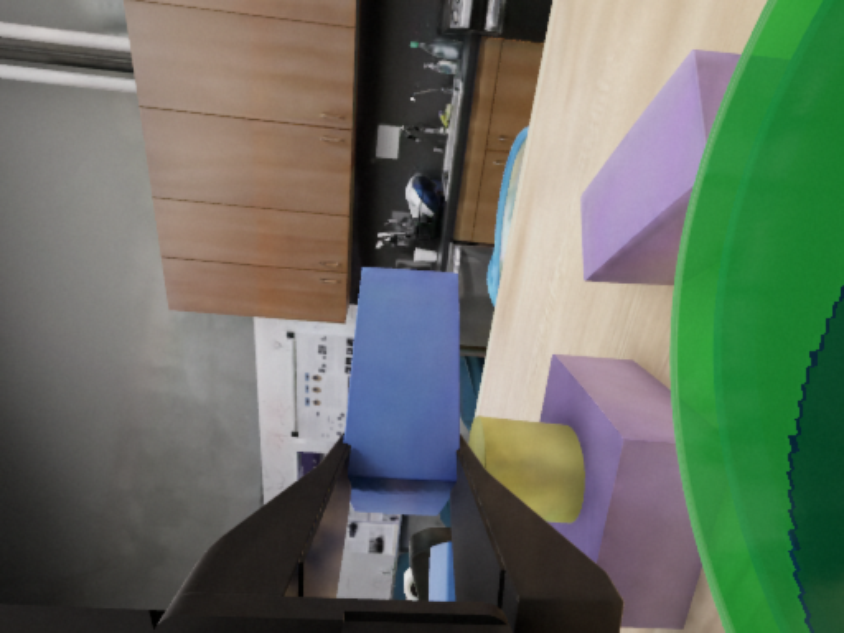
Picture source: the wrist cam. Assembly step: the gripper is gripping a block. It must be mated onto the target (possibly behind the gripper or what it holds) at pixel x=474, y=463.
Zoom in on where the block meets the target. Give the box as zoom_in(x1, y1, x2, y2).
zoom_in(300, 220, 700, 620)
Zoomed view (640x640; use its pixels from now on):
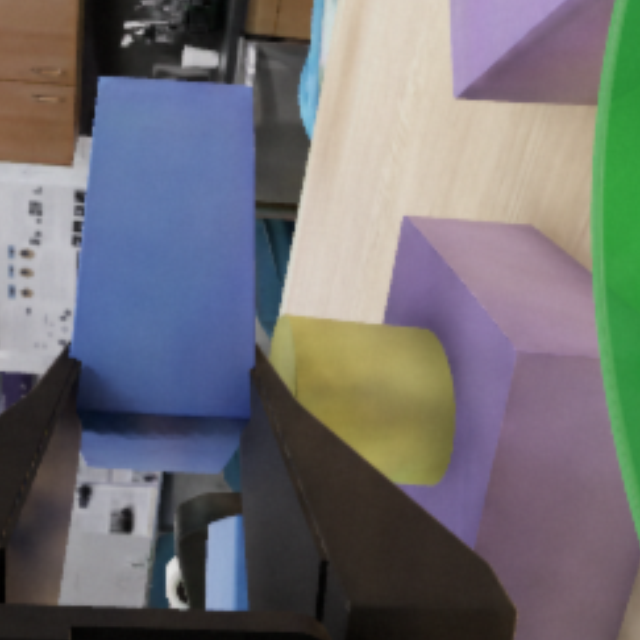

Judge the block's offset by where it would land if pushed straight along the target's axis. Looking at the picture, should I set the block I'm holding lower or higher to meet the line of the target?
lower

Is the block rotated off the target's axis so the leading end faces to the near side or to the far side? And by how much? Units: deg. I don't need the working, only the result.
Near side, 2°

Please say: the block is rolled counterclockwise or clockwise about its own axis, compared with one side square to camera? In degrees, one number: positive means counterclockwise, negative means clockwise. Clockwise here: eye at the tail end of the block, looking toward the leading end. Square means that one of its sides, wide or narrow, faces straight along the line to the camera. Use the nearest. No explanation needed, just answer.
+20

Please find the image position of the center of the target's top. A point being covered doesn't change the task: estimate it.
[279, 391]

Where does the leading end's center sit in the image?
[236, 293]

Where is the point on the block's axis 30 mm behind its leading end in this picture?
[117, 287]

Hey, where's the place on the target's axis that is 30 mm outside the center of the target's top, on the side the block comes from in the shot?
[160, 384]

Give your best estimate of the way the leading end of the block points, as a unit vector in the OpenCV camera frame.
[1.00, 0.06, 0.04]

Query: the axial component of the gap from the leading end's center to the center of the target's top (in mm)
12 mm

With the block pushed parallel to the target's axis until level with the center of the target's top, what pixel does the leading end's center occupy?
[284, 296]

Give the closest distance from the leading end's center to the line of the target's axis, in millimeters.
24 mm
